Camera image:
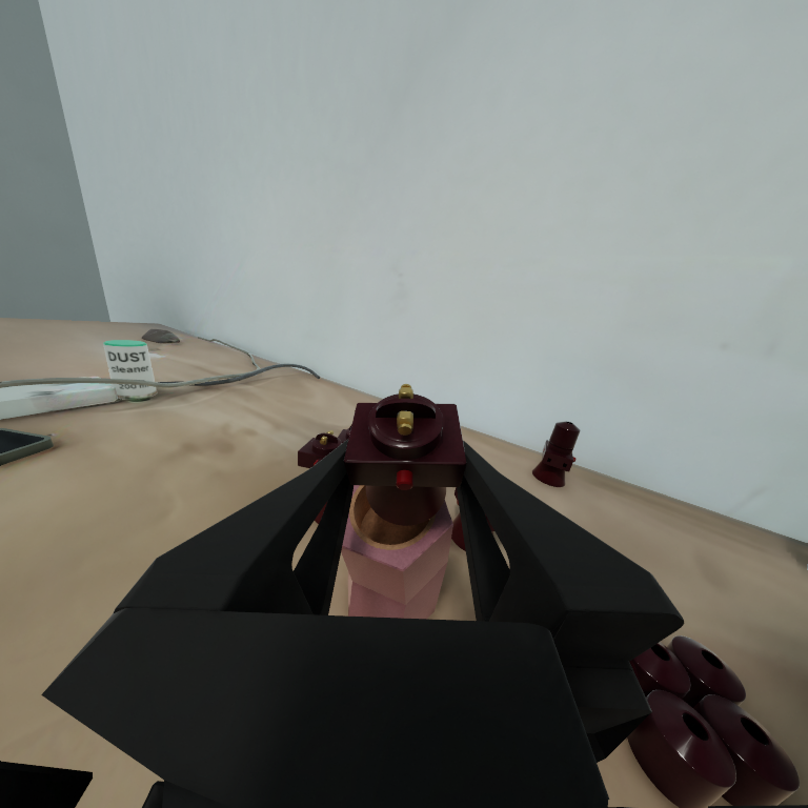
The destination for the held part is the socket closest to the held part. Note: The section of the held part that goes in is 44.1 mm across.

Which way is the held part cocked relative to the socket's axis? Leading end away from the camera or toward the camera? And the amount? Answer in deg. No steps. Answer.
Away, 8°
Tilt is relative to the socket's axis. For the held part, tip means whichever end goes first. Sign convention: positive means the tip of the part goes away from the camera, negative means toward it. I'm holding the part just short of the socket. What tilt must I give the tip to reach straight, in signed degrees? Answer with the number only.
-8
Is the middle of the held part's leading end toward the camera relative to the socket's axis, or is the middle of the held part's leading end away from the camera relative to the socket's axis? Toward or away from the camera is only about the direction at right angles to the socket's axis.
Away
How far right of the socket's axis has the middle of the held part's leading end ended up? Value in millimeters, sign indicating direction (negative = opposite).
8.1
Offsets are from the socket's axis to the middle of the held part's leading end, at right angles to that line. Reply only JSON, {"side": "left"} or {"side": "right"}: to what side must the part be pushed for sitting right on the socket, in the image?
{"side": "left"}
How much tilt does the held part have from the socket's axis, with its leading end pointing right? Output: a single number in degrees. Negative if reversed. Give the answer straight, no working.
-1
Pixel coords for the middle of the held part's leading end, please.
(405, 484)
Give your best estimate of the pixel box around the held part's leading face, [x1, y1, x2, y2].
[366, 451, 446, 526]
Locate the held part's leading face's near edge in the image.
(409, 526)
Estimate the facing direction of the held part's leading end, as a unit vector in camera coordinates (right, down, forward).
[0.01, 0.72, 0.69]
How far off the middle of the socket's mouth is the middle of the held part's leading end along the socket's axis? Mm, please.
14.0 mm
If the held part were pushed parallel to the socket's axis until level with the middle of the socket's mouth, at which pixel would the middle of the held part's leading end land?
(406, 499)
